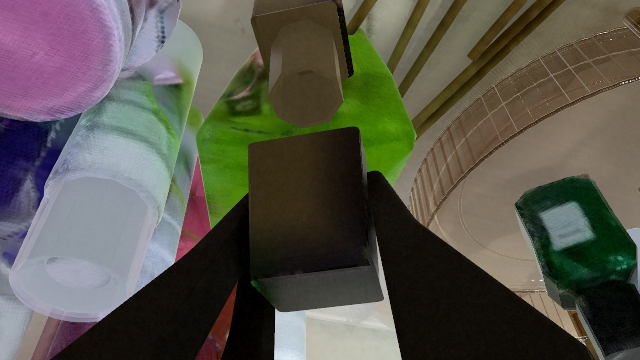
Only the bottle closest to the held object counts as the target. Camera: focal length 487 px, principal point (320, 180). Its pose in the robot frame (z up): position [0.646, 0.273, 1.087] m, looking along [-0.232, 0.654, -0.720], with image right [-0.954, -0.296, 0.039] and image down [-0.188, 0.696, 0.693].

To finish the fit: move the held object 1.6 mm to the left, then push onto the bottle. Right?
Not yet. Tilt the held object's tail end 15 degrees toward the viewer, pivoting on its leading end. Then make that move, and guide it straight on.

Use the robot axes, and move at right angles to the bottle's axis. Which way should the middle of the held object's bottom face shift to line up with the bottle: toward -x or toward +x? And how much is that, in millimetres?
1.6 mm +x

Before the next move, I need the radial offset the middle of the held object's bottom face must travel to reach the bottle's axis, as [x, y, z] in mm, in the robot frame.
[1.6, 0.3, 0.0]

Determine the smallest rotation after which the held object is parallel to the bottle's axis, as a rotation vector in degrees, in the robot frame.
[14, 6, 0]

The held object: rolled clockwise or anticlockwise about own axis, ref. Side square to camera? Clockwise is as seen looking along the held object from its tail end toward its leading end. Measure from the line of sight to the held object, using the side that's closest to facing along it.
Anticlockwise

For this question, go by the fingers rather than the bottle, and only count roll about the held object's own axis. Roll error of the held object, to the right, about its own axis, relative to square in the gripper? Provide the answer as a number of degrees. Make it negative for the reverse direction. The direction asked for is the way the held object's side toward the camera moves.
0

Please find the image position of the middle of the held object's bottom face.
(314, 168)

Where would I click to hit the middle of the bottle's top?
(306, 98)

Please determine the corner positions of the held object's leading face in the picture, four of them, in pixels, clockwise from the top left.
(245, 143), (358, 125), (372, 189), (279, 202)

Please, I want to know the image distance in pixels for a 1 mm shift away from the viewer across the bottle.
2.7

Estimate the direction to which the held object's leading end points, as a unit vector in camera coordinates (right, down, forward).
[-0.06, -0.86, 0.51]

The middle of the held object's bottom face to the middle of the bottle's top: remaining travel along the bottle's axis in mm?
31.9 mm

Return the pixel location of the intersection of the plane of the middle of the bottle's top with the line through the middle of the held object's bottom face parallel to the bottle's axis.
(311, 99)

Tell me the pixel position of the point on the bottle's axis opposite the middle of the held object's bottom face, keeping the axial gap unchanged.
(308, 167)
